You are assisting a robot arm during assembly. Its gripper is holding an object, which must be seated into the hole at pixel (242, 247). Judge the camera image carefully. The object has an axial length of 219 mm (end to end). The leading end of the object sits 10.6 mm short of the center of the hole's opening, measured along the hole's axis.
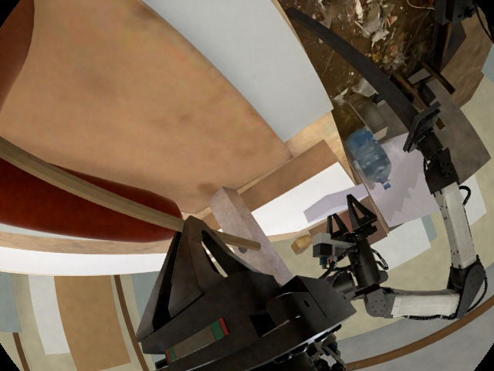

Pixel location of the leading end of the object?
(257,246)
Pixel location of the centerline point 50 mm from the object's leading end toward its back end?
(224,238)
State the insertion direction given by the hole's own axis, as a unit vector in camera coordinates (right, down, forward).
[0.54, 0.17, 0.82]
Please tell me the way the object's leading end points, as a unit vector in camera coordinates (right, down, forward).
[0.58, 0.37, 0.73]
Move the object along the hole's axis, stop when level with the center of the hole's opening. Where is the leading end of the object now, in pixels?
(262,245)
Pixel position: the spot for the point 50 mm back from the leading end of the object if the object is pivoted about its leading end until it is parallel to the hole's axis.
(226,251)
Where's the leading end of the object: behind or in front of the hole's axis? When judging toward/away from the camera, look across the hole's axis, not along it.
in front
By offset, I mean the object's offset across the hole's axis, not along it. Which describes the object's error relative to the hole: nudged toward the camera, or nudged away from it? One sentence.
It's nudged toward the camera.
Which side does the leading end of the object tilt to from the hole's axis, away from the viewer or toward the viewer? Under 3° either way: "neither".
neither
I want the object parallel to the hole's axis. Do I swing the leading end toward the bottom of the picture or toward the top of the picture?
up
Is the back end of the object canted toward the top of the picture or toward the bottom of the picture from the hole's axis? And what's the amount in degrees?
up, 13°
